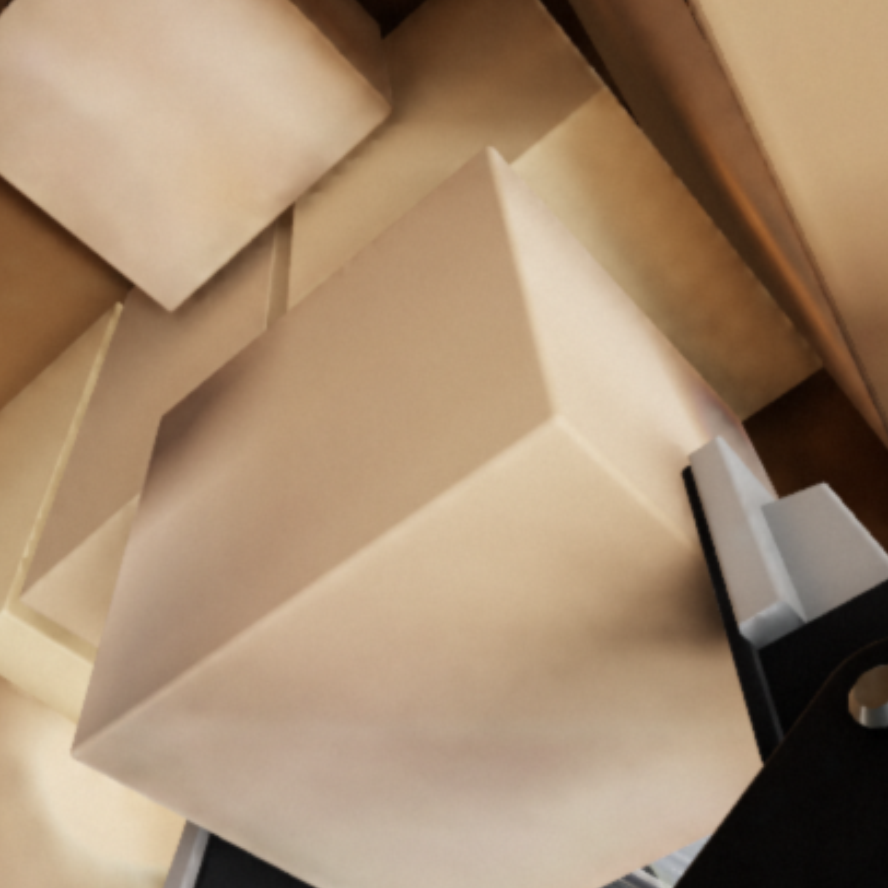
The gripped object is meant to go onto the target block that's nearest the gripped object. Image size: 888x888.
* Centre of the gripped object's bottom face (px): [453, 416]
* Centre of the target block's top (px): [558, 361]
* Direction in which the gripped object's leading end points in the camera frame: [-0.04, -0.56, 0.83]
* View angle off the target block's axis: 34°
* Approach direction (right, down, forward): [-0.07, -0.52, 0.85]
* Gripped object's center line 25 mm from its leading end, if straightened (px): [474, 531]
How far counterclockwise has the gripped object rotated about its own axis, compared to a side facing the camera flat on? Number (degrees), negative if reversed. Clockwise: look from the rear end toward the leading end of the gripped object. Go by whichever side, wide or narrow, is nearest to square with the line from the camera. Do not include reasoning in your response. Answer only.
35
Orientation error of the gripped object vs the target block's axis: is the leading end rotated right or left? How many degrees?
Right, 2°
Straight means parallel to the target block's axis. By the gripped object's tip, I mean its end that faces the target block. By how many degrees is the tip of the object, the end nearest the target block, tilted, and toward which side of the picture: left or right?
2° to the right
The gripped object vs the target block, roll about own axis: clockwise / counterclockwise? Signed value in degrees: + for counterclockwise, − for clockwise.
1
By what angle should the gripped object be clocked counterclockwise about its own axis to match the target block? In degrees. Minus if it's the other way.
-1
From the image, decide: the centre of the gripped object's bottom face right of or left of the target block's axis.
Left
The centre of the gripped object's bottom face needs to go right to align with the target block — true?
Yes
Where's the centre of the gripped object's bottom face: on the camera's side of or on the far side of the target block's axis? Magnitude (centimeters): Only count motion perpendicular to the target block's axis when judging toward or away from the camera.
Far side, 0.32 cm
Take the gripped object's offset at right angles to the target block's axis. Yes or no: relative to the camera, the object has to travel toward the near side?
Yes
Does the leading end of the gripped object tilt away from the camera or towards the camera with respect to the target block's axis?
Towards
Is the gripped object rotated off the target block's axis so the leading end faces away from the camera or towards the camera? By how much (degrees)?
Towards, 2°
